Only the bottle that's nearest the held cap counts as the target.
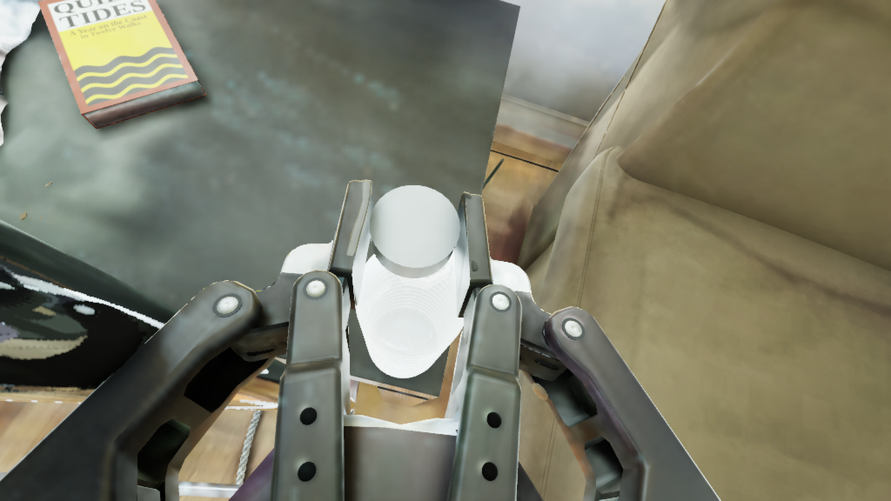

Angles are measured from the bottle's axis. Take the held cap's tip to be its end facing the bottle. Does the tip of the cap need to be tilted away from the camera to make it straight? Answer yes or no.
no

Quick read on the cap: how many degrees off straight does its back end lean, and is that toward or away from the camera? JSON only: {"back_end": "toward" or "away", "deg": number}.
{"back_end": "toward", "deg": 3}

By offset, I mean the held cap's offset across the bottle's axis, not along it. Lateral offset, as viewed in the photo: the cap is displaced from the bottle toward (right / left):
Left

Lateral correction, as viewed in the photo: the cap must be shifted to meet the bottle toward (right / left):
Right

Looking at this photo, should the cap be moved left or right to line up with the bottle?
It should be moved right.
